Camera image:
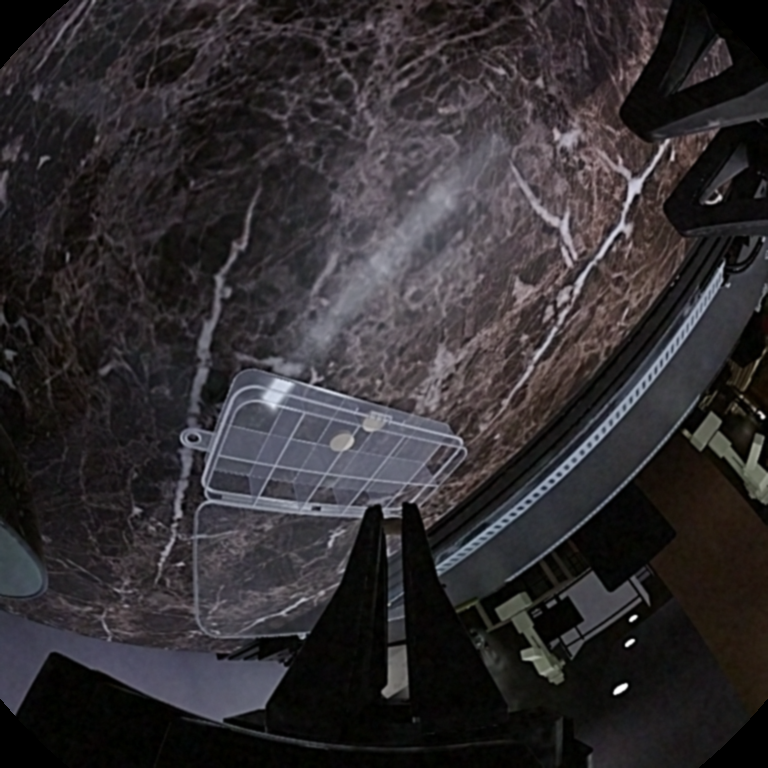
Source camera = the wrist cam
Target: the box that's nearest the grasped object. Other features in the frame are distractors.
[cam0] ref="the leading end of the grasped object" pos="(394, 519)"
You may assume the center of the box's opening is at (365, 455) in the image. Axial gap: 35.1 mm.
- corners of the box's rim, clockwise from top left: (360, 426), (403, 436), (370, 479), (327, 473)
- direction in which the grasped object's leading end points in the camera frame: [0.00, -0.68, 0.73]
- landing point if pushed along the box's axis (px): (364, 455)
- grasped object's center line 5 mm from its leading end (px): (394, 531)
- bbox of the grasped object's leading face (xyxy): [378, 513, 409, 525]
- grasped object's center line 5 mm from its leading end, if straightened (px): (398, 530)

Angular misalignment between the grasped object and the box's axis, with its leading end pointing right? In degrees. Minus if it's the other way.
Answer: 22
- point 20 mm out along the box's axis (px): (381, 489)
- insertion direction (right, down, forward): [-0.36, -0.58, 0.73]
